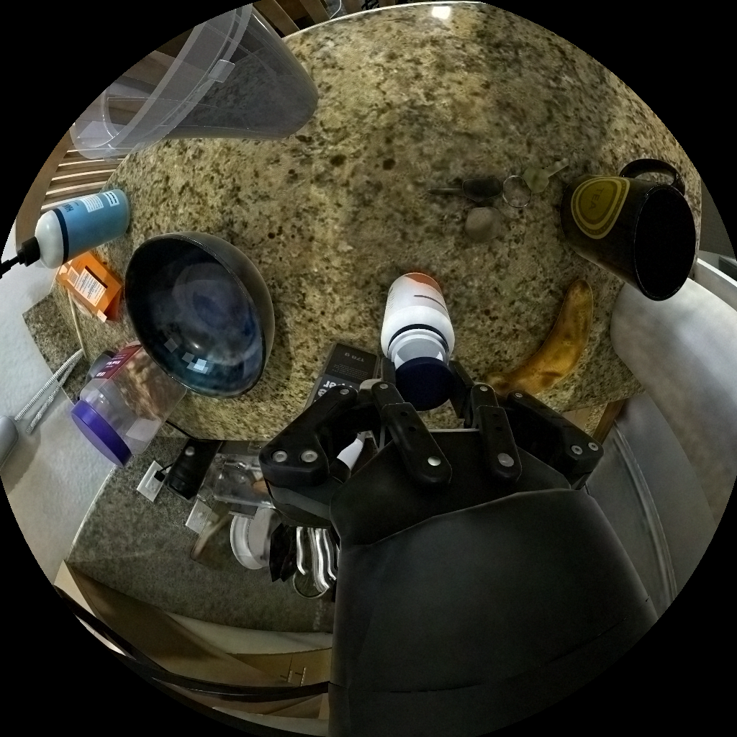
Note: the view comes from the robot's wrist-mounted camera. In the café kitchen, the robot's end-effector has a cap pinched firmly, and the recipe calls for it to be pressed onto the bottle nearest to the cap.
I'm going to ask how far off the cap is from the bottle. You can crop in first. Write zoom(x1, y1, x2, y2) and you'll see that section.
zoom(360, 310, 490, 440)
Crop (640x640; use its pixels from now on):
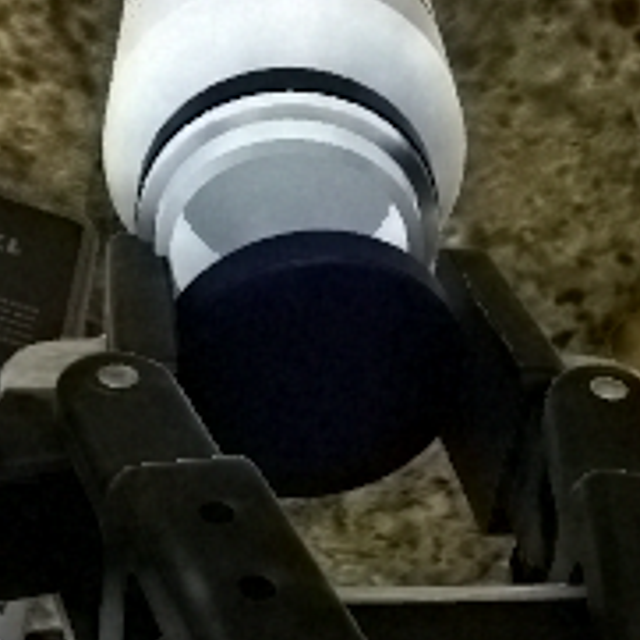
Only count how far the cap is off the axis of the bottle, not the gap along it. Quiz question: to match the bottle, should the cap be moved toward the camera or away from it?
Toward it
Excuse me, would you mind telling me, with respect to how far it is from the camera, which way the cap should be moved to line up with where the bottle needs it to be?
Nearer the camera
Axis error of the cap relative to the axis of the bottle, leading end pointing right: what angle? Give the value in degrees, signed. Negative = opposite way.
-5
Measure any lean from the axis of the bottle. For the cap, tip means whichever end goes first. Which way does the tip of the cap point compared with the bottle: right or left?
Left
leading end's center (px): [307, 356]
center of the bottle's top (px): [289, 255]
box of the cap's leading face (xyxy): [154, 228, 456, 467]
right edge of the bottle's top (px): [425, 249]
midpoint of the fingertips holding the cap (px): [294, 306]
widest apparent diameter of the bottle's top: 270 px
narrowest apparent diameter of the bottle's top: 220 px
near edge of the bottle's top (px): [282, 137]
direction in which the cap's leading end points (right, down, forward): [0.03, -0.59, 0.80]
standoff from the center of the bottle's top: 4 mm
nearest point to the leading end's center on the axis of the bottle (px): [290, 273]
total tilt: 6 degrees
